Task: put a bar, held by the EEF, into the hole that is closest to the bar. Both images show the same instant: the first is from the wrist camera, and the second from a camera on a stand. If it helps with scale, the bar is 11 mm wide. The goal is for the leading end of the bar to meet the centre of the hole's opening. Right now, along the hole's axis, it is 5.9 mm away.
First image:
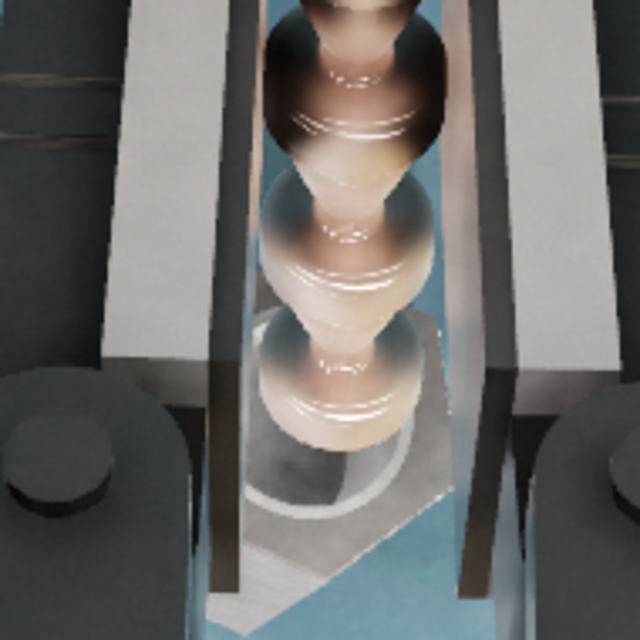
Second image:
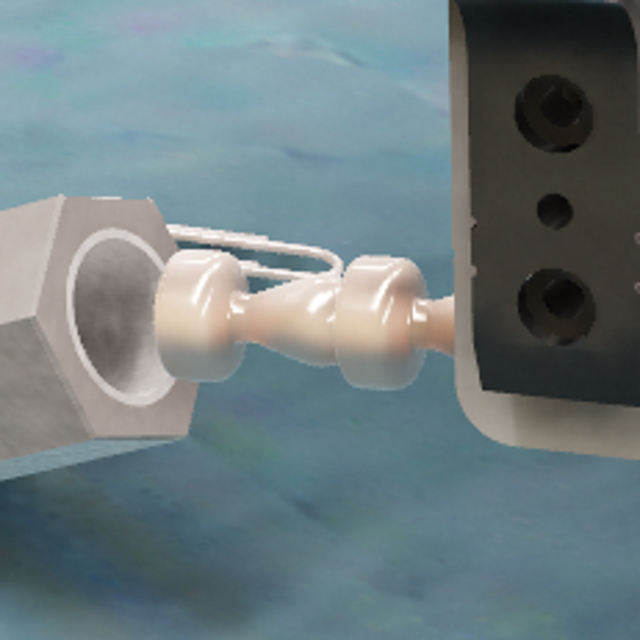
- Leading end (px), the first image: (340, 384)
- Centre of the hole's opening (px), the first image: (307, 410)
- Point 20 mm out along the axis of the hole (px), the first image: (377, 346)
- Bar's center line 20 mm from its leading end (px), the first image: (348, 221)
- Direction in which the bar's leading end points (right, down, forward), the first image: [-0.11, 0.52, 0.85]
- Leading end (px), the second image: (175, 314)
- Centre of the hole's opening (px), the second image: (126, 317)
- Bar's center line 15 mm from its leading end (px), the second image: (343, 321)
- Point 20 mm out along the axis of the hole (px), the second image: (308, 272)
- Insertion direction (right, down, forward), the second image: [-0.72, 0.19, 0.66]
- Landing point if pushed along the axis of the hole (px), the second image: (122, 327)
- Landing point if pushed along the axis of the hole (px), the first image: (320, 402)
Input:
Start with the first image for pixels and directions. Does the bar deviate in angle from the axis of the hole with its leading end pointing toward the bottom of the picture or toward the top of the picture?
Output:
Down
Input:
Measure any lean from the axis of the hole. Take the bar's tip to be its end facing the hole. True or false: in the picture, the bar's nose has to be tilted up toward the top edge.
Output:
True
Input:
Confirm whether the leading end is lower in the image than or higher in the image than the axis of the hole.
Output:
Higher
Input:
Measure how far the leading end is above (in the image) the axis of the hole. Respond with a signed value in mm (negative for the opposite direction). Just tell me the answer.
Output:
0.7
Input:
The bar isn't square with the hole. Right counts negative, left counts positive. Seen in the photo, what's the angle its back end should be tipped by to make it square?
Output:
-12°
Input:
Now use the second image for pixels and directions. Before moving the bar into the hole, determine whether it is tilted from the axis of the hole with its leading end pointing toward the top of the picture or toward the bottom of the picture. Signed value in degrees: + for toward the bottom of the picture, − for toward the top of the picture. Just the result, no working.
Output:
-15
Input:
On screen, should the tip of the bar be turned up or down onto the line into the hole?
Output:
down
